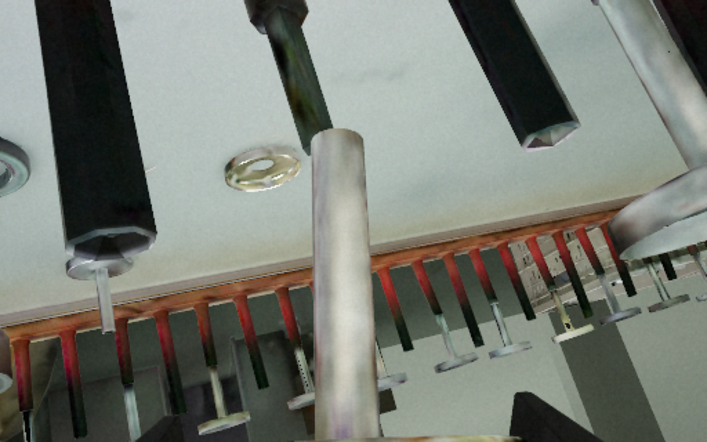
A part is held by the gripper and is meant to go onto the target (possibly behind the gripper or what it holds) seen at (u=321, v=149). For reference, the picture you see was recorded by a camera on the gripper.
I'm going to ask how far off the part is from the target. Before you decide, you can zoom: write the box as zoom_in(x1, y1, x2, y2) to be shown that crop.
zoom_in(170, 60, 380, 270)
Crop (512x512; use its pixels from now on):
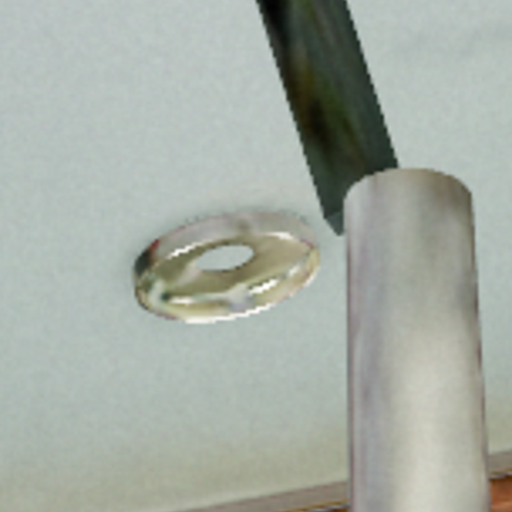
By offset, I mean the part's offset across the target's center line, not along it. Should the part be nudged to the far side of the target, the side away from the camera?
Yes
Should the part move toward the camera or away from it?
away
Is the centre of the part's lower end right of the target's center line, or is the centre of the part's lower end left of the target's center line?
Right
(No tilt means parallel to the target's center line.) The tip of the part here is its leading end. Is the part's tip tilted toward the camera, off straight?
No.
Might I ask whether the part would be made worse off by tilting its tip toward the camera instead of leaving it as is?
No
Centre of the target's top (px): (369, 218)
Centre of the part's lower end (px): (408, 203)
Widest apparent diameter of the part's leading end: 128 px
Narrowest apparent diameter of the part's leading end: 68 px
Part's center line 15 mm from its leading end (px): (413, 343)
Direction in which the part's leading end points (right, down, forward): [-0.04, -0.91, 0.41]
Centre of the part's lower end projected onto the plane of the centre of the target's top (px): (402, 182)
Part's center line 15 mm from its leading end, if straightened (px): (449, 343)
